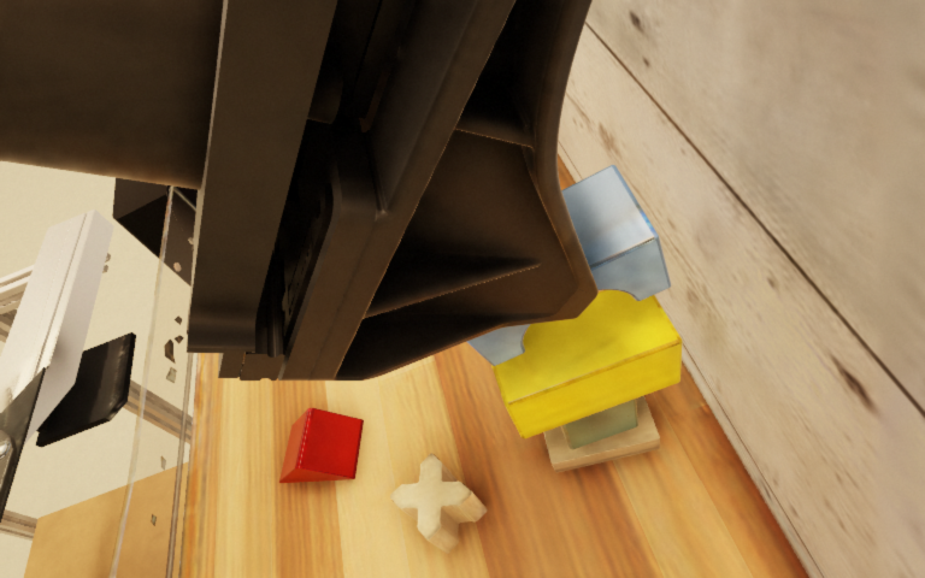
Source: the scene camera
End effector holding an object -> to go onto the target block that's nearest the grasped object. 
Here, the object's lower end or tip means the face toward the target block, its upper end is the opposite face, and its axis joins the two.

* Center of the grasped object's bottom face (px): x=563, y=292
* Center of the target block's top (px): x=576, y=337
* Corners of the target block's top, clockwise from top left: x=480, y=334, x=642, y=273, x=685, y=341, x=504, y=408
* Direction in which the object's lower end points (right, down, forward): [0.42, 0.46, 0.78]
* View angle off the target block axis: 31°
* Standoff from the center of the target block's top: 12.7 mm
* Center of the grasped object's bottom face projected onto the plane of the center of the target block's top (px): x=568, y=313
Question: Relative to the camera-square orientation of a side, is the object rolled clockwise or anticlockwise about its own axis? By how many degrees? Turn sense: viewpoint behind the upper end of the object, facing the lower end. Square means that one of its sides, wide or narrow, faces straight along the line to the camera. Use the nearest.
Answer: 6° clockwise
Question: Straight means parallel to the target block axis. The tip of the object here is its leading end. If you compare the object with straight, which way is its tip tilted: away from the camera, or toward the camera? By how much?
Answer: Away from the camera, 5 degrees
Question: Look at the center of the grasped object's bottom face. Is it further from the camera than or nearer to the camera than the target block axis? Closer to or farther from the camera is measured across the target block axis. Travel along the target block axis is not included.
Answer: Further
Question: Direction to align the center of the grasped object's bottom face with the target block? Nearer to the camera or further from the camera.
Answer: Nearer
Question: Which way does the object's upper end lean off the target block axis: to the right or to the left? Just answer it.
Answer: Left
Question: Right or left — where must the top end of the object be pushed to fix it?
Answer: It must be pushed to the right.
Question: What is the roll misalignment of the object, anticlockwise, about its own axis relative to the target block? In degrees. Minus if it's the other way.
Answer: -2
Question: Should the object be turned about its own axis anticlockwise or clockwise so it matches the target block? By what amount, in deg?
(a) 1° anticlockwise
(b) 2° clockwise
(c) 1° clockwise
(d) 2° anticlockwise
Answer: d
